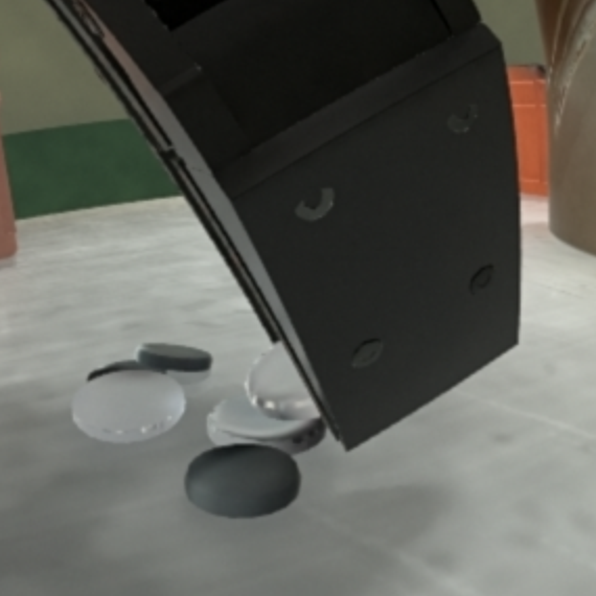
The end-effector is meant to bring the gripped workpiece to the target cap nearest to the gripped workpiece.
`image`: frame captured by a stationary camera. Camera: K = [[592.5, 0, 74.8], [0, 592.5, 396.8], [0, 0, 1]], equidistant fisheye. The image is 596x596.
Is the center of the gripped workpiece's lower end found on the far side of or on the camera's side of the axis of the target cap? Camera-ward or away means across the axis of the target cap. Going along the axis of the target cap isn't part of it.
Camera's side
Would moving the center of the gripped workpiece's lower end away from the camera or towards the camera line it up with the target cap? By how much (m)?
Away, 0.0086 m
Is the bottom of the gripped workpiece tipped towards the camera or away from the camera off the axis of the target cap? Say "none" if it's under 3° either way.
Away
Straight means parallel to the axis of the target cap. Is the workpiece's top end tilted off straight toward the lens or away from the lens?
Toward the lens, 10 degrees.
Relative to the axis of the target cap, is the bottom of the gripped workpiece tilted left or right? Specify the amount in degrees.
Right, 17°
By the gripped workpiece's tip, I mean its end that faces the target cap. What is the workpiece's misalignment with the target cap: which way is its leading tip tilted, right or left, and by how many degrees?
Right, 17 degrees
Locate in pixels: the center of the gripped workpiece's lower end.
[315, 376]
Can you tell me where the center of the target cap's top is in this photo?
[267, 412]
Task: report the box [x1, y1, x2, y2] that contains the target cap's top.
[206, 388, 327, 441]
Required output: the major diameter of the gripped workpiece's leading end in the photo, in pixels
138 px
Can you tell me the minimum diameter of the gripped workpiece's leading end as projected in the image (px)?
73 px
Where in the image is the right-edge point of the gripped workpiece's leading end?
[381, 357]
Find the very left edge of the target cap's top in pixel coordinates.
[206, 412]
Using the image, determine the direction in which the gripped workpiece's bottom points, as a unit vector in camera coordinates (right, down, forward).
[0.47, 0.79, 0.39]
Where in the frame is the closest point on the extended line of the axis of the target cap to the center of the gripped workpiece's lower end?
[265, 355]
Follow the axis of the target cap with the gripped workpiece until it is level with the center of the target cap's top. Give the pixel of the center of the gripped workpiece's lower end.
[313, 438]
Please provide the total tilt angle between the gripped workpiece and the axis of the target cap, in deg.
20°
